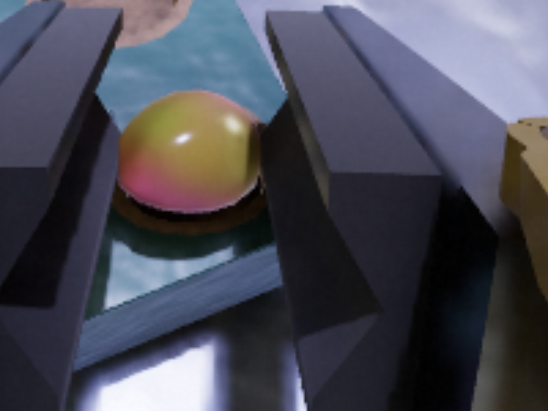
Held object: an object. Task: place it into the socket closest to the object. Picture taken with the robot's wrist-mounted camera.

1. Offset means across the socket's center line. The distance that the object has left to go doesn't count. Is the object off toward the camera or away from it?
toward
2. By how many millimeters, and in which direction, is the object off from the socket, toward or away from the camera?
5.0 mm toward the camera
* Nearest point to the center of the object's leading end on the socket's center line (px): [204, 134]
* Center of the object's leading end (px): [184, 163]
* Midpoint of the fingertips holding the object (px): [191, 85]
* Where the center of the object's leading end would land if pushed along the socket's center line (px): [175, 194]
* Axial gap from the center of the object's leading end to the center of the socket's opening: 11.0 mm
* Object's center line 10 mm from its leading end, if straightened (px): [193, 130]
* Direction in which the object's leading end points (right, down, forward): [-0.30, 0.32, 0.90]
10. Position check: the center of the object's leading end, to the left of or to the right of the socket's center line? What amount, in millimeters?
1.6 mm left
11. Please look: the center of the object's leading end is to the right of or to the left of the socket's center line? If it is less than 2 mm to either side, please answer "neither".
neither
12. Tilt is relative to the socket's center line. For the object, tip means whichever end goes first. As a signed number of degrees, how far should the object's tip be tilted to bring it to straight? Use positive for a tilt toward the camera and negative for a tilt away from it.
-6°
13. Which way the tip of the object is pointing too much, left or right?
It points too much to the left.
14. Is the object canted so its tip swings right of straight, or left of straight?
Left
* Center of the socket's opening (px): [195, 167]
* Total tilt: 10°
